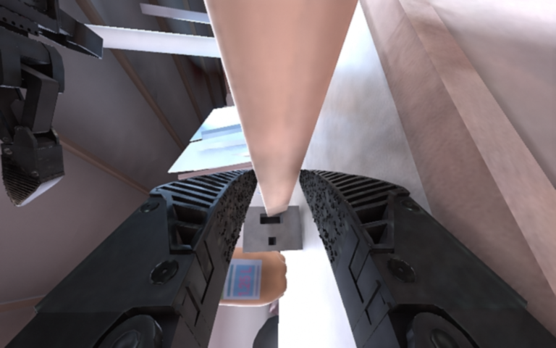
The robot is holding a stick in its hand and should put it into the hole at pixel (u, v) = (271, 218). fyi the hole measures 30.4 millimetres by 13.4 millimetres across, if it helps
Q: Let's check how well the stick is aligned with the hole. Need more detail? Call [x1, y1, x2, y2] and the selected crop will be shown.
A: [220, 160, 320, 260]
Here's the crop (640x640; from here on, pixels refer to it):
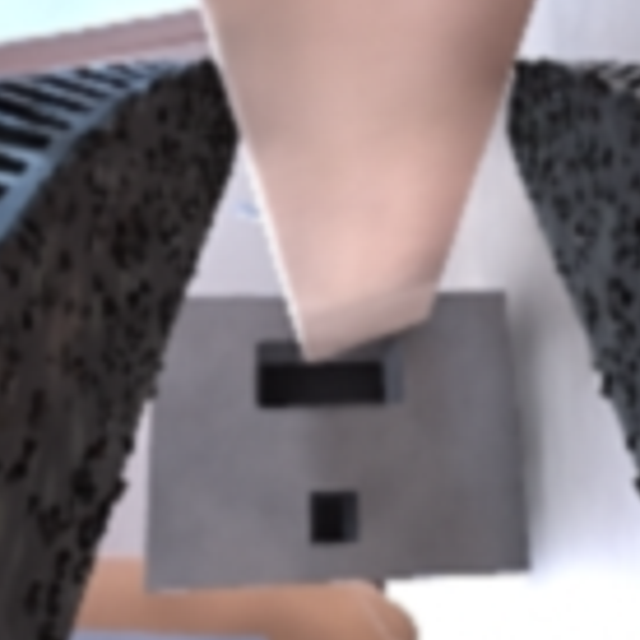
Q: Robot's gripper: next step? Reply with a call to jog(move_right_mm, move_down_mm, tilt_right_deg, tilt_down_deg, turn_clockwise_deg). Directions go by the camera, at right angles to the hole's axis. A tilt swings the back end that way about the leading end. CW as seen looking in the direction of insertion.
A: jog(-6.0, 10.8, 6, -1, 18)
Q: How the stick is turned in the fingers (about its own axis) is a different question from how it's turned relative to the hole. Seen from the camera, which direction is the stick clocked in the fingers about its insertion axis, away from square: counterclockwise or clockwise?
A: counterclockwise
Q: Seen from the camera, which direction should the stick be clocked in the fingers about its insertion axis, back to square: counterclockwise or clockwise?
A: clockwise
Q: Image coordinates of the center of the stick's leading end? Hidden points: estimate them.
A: (360,317)
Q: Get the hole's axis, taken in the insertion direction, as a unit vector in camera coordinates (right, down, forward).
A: [-0.11, 0.39, 0.91]
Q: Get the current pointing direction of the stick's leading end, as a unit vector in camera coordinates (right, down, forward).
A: [-0.01, 0.38, 0.92]
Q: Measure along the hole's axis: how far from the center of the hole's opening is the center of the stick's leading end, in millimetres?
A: Hard to tell from nearly end-on: about 0 to 17 mm. A look from the side would settle it.
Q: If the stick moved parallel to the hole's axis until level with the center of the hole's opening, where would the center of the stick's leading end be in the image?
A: (359,319)
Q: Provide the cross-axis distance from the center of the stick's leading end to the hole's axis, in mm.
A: 12
